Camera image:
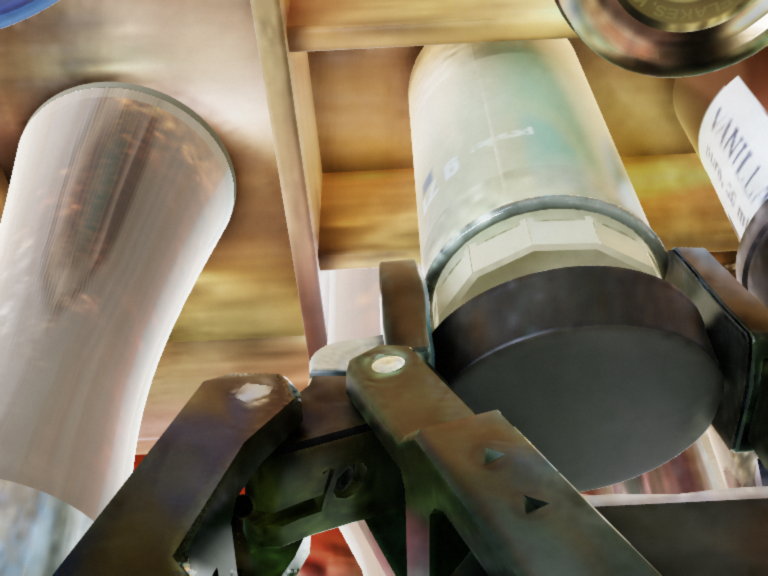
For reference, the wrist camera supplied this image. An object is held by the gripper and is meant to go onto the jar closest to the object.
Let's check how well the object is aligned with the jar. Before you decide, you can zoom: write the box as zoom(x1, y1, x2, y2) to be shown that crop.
zoom(308, 90, 768, 550)
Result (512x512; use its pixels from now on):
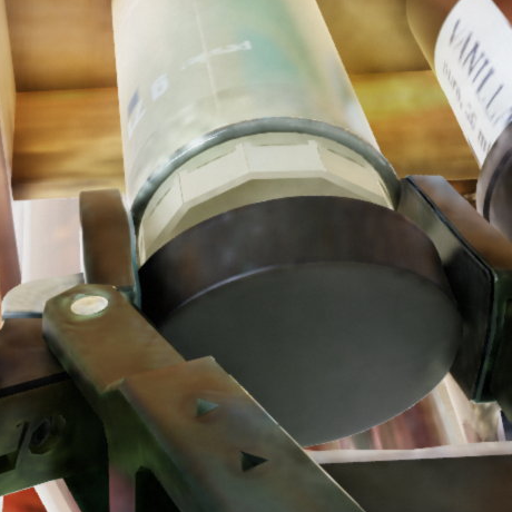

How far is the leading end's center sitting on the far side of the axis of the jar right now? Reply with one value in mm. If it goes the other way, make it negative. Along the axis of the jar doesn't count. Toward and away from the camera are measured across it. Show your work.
Leading end at [278, 305], jar at [273, 274]
Gap along the axis ≈ 9.9 mm
Pushed straight on, it lands at [268, 263]
Its miss has a component of 11.5 px toward the camera
Scale that way ≈ 4.39 px/mm
Offset = 11.5 / 4.39 = 2.6 mm
So: -2.6

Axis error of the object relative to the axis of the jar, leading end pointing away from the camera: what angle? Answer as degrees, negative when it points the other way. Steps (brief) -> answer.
If it were straight, the object would be seen about 46° from end-on
It's seen about 54° from end-on
Its tail end leans 54 - 46 = 8° away from the camera, so its leading end points toward the camera
So: -8

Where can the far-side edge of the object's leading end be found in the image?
[298, 387]

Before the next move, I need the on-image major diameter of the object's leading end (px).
326 px

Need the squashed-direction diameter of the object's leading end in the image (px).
189 px

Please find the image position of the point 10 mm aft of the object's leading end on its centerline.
[291, 358]

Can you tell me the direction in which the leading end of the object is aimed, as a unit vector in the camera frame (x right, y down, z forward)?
[-0.06, -0.74, 0.67]

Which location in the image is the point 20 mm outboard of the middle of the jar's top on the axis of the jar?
[294, 364]

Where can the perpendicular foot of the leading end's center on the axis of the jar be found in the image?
[283, 316]
